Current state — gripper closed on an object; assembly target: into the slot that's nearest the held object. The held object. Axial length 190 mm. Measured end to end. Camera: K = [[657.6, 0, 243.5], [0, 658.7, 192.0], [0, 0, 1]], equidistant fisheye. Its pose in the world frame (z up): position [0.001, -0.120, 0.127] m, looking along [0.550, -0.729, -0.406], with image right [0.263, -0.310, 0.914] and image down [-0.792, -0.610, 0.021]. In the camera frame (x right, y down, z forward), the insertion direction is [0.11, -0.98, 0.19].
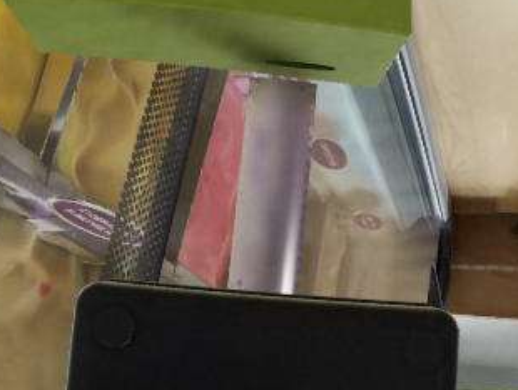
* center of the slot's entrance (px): [300, 65]
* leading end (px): [283, 81]
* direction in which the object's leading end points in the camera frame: [0.10, -0.99, 0.10]
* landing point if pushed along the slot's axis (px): [284, 69]

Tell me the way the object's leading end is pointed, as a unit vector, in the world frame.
[0.87, 0.50, 0.03]

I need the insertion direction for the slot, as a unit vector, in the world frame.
[0.91, 0.42, 0.00]

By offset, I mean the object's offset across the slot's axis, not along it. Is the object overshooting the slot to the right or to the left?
left

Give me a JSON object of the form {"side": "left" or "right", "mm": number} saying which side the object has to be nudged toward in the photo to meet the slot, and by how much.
{"side": "right", "mm": 3.8}

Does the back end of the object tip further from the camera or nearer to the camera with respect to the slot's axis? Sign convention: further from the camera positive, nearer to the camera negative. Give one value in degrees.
+5

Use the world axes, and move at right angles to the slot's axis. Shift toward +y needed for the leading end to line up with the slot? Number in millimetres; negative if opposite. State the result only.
+1.6

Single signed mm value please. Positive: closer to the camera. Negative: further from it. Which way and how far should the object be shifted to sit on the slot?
3.4

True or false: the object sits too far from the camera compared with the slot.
True
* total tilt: 5°
